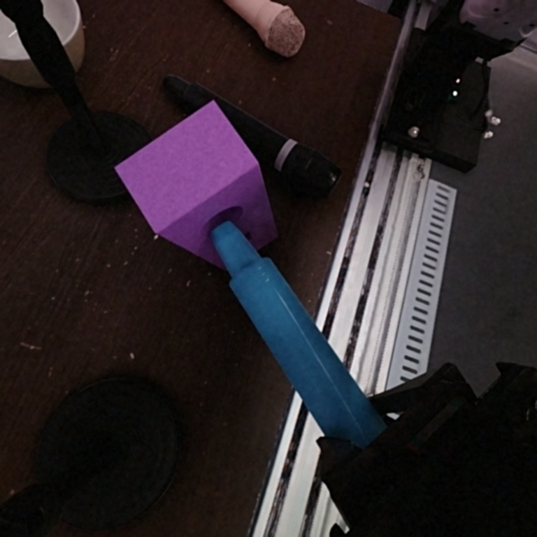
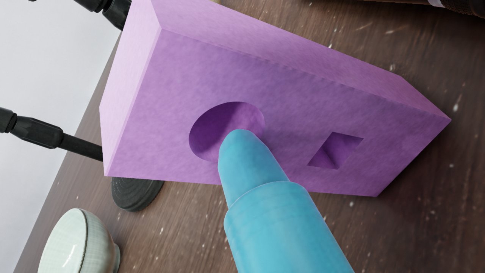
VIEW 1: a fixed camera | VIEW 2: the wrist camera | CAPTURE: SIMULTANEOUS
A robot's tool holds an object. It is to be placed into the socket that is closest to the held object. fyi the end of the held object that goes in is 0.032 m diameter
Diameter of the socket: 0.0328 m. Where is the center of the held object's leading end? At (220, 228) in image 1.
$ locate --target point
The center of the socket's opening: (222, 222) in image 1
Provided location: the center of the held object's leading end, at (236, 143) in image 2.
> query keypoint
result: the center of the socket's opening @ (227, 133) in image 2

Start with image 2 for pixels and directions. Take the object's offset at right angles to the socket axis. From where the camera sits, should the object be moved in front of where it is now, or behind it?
in front
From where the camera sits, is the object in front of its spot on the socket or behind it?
behind
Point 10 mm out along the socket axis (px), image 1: (230, 234)
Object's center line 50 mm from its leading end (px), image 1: (261, 289)
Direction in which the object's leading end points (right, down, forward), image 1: [-0.55, -0.81, 0.18]
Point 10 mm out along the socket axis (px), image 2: (235, 150)
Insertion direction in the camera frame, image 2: [-0.32, -0.66, 0.68]
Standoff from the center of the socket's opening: 1.0 mm
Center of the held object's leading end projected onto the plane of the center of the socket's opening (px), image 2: (235, 141)
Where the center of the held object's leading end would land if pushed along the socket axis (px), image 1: (219, 227)
